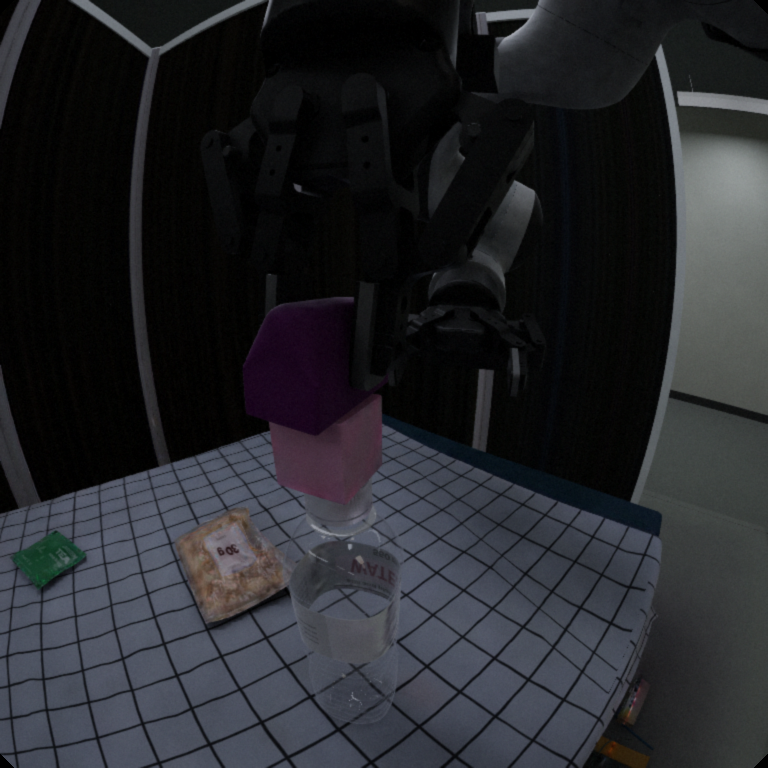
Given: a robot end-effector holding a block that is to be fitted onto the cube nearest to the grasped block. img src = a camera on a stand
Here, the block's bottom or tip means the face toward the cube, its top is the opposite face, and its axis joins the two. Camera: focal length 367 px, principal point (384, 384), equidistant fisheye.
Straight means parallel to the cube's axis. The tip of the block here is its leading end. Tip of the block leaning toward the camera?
No
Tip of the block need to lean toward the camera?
Yes
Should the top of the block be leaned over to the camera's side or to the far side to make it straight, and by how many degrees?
To the far side, 4 degrees.
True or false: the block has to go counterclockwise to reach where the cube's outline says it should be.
False.
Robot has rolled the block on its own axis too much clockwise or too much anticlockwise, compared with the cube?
anticlockwise
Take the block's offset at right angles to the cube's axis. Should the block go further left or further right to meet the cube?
right
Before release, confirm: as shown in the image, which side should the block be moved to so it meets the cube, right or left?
Right
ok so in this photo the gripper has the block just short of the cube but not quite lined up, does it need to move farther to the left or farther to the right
farther to the right
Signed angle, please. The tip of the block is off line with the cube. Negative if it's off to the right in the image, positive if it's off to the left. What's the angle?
4°
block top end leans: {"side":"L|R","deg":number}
{"side":"R","deg":4}
